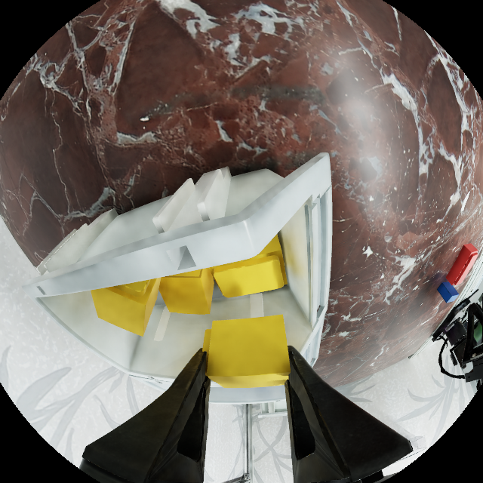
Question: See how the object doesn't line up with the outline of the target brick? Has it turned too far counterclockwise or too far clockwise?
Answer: clockwise
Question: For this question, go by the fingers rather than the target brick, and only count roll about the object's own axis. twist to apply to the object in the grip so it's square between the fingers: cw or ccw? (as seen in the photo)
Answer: cw
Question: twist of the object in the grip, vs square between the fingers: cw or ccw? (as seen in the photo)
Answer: ccw
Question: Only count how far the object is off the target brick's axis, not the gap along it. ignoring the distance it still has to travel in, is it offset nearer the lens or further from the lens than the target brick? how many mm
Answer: further from the lens, 13.0 mm
